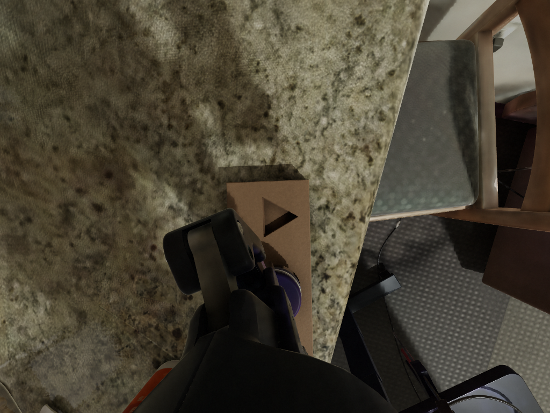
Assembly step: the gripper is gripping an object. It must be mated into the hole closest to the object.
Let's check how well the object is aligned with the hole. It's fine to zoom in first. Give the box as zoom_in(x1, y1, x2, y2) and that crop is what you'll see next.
zoom_in(250, 250, 350, 350)
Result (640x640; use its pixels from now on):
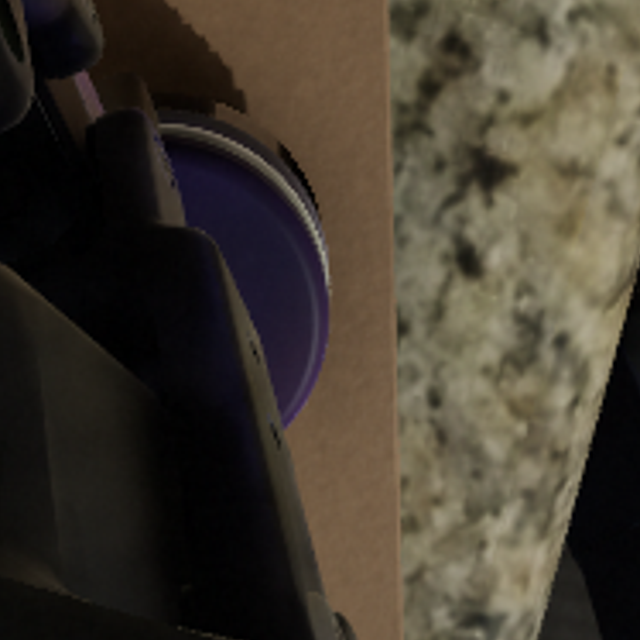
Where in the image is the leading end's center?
(168, 266)
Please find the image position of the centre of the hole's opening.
(172, 242)
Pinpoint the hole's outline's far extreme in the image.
(137, 383)
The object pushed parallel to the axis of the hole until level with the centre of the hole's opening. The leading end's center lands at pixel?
(179, 222)
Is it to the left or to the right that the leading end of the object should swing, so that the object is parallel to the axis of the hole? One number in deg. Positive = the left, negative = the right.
0
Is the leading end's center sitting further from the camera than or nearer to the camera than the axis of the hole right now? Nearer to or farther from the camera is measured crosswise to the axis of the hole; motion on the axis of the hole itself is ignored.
nearer
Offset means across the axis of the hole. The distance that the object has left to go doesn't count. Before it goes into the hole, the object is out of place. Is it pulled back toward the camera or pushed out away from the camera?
Pulled back
